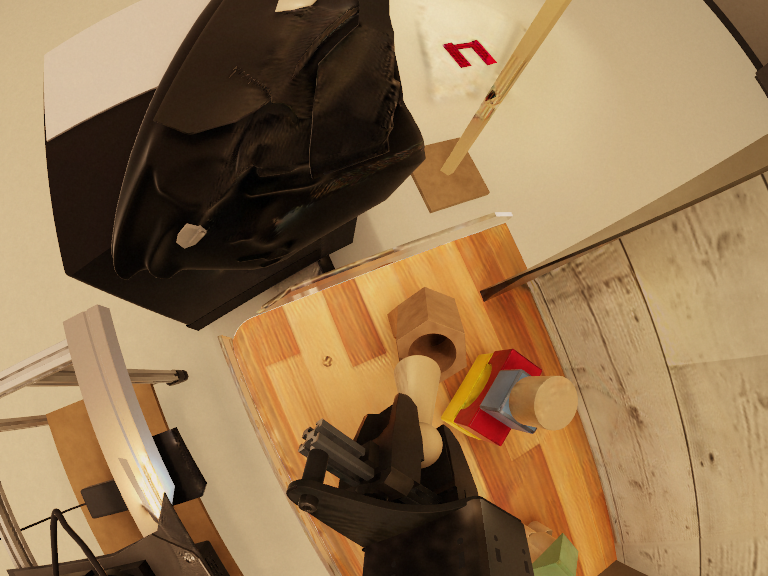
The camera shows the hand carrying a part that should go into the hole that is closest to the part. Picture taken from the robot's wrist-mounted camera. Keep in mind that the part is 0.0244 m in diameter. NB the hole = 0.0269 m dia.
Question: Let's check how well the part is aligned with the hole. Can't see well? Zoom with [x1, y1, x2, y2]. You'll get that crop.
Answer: [360, 300, 500, 440]
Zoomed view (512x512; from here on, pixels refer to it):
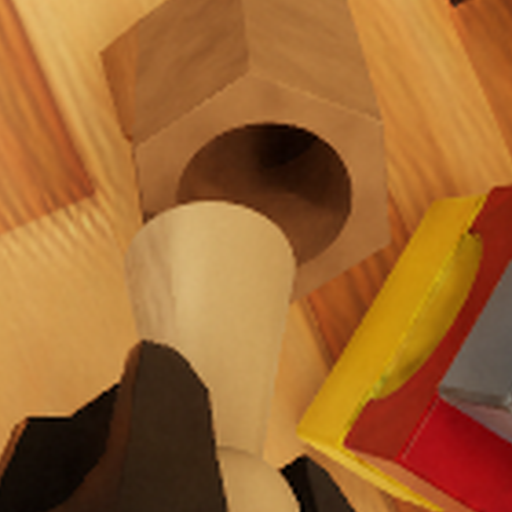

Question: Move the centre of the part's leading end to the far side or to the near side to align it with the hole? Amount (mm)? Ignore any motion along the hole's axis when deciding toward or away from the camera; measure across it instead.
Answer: near side, 1.2 mm

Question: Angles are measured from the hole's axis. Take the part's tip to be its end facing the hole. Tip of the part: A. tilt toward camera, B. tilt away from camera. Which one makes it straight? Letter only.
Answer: B

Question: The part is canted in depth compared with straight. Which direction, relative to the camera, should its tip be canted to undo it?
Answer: Away from the camera

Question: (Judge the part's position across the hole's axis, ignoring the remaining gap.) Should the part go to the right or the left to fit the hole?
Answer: It should go to the right.

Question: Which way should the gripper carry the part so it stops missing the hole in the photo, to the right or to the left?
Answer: It should carry it to the right.

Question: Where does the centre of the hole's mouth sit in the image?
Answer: [264, 200]

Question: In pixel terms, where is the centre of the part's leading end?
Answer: [208, 268]

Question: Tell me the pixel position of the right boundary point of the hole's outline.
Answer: [352, 192]

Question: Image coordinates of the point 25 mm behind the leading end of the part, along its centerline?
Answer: [211, 389]

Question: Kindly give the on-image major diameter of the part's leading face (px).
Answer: 171 px

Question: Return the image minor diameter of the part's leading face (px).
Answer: 132 px

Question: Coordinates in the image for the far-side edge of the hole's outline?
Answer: [269, 273]

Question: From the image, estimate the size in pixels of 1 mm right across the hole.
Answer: 6.6

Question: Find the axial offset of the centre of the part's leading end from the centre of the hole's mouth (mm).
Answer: 15.6 mm

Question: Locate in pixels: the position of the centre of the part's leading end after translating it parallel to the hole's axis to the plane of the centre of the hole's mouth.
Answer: [206, 211]

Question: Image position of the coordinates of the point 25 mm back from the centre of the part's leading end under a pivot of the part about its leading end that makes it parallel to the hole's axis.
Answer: [212, 377]

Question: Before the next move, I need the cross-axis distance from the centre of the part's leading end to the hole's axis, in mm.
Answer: 9.0 mm
